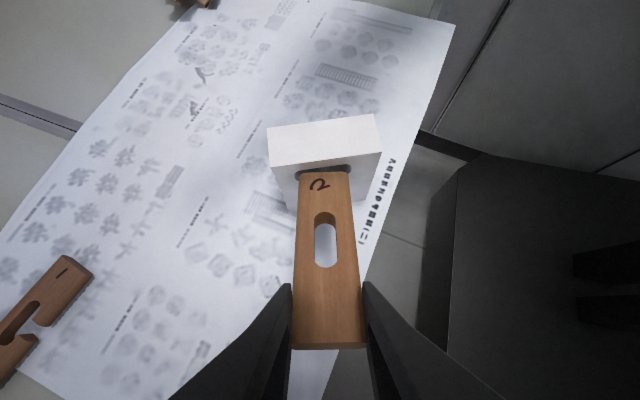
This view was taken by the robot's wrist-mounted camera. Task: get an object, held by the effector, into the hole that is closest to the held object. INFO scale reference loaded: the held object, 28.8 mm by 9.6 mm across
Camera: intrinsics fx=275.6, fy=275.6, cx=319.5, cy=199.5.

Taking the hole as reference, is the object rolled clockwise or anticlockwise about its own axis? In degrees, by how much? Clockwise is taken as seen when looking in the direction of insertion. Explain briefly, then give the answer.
Across its leading end, its midline runs from (299, 179) to (348, 177)
Matched to the hole, that would run from (299, 179) to (348, 176)
So it's rolled about 1° clockwise
So: 1° clockwise

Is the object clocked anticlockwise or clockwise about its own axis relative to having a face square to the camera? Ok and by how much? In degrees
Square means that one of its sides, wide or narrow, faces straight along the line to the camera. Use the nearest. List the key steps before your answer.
Across its leading end, its midline runs from (299, 179) to (348, 177)
Square to the camera, that would run from (299, 178) to (348, 177)
So it's rolled about 0°
So: 0°

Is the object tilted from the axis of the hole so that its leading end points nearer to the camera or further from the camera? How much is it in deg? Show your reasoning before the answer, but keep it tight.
If it were straight, the object would be seen about 64° from end-on
It's seen about 44° from end-on
Its tail end leans 64 - 44 = 20° nearer to the camera, so its leading end points further from the camera
So: 20° further

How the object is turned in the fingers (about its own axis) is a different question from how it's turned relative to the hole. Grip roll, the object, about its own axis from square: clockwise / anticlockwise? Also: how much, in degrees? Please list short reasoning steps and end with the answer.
Across its leading end, its midline runs from (299, 179) to (348, 177)
Square in the fingers, that would run from (299, 178) to (348, 177)
So it's rolled about 0°
So: 0°
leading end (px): (323, 178)
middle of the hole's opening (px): (323, 173)
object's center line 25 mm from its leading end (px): (324, 211)
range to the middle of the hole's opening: 16.3 cm
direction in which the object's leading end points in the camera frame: [-0.01, -0.75, 0.67]
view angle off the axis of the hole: 63°
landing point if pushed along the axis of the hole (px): (322, 172)
